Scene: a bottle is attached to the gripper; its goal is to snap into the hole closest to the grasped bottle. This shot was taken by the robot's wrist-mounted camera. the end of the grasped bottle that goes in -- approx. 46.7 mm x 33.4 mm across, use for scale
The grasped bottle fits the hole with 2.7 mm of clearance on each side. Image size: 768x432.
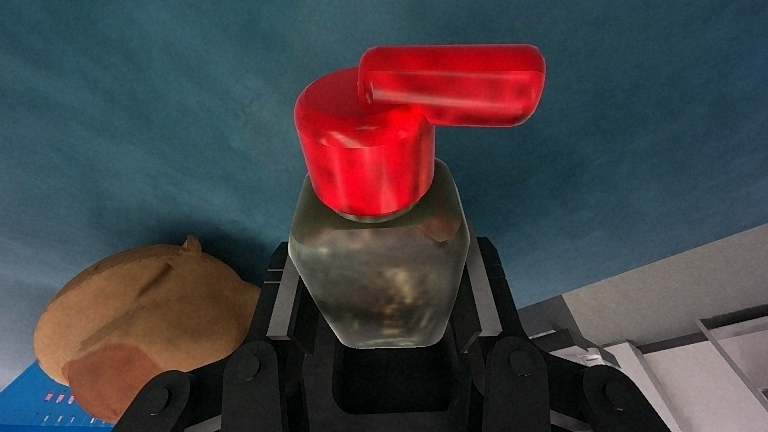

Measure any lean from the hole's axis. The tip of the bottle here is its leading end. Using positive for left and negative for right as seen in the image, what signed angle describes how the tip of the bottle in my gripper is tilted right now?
-4°

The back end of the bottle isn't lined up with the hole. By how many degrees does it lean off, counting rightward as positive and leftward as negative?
-4°

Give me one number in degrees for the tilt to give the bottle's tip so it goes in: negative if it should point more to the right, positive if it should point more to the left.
+4°

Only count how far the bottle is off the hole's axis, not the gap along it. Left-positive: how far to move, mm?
-3.4 mm

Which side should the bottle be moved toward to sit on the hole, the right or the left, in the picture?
right

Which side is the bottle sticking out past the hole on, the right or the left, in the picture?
left

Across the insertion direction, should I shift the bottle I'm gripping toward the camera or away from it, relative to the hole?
I should shift it toward the camera.

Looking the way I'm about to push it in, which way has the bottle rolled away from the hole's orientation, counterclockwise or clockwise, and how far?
Clockwise, 2°.

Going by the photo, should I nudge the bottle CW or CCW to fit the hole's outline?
Nudge it 2° CCW.

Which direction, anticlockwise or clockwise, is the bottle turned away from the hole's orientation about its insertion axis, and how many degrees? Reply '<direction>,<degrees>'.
clockwise,2
